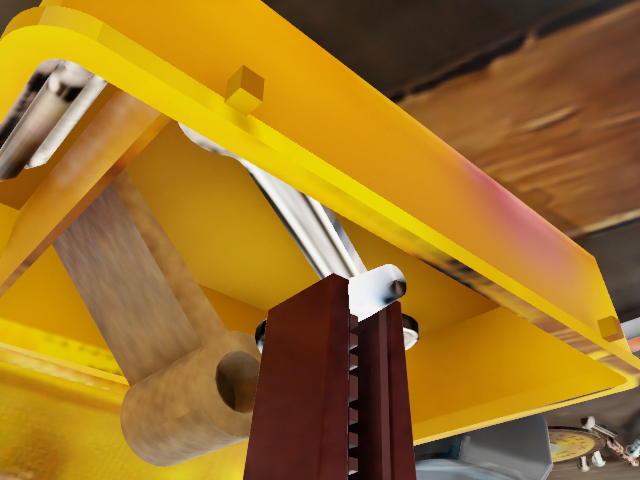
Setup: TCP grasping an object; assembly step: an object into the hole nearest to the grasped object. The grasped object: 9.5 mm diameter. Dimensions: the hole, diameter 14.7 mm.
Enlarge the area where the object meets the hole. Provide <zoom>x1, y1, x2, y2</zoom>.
<zoom>190, 220, 430, 460</zoom>
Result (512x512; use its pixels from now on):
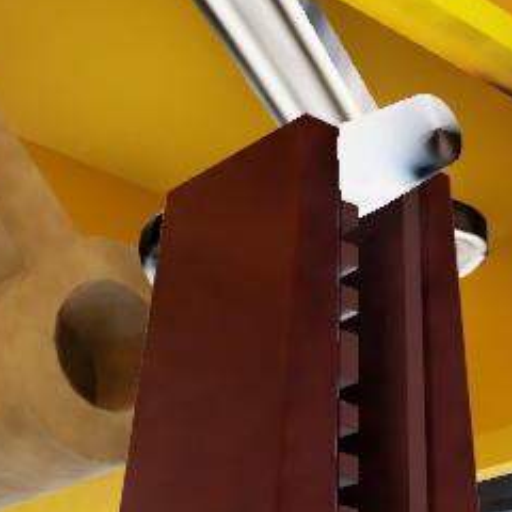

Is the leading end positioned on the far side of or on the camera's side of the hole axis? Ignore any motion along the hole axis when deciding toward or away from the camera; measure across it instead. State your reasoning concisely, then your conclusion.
Leading end at (176, 255), hole at (111, 344)
Gap along the axis ≈ 11.8 mm
Pushed straight in, it lands at (111, 288)
Its miss has a component of 23.3 px away from the camera
Scale that way ≈ 7.1 px/mm
Offset = 23.3 / 7.1 = 3.3 mm
Answer: Far side

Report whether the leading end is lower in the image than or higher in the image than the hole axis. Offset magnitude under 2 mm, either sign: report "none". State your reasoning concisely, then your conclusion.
Leading end at (176, 255), hole at (111, 344)
Gap along the axis ≈ 11.8 mm
Pushed straight in, it lands at (111, 288)
Its miss has a component of 50.3 px up in the image
Scale that way ≈ 9.1 px/mm
Offset = 50.3 / 9.1 = 5.5 mm
Answer: Higher

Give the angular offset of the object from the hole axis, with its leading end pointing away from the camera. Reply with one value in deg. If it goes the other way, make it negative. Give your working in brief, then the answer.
Leading end at (176, 255)
30 mm back along its center line: (367, 161)
If it were straight, that would be at (378, 152)
The difference has a component of 13.1 px towards the camera
At about 6.59 px/mm, that's 13.1 / 6.59 = 2.0 mm
Its back end leans asin(2.0 / 30) = 4° that way, so its leading end points away from the camera
Answer: 4

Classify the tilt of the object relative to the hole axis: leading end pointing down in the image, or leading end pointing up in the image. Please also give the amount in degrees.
Up, 1°

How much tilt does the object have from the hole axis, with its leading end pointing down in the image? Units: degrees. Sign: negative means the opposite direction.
-1

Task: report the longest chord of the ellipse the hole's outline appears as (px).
136 px

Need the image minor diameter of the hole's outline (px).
106 px

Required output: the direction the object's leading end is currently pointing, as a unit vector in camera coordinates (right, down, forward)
[-0.63, 0.39, 0.67]
